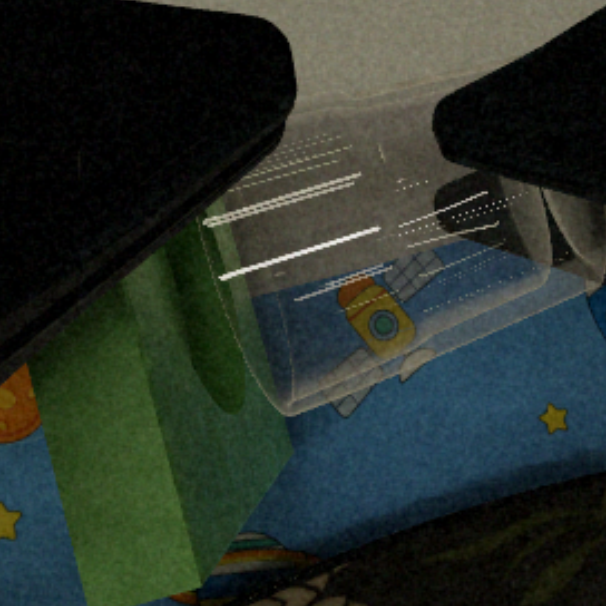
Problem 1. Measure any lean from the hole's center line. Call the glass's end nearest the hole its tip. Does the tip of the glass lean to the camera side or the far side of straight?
It leans to the far side, by 2°.

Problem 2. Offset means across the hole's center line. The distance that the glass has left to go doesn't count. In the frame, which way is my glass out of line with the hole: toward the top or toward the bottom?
bottom

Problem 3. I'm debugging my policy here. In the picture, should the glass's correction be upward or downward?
Upward

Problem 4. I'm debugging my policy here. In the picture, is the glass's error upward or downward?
Downward
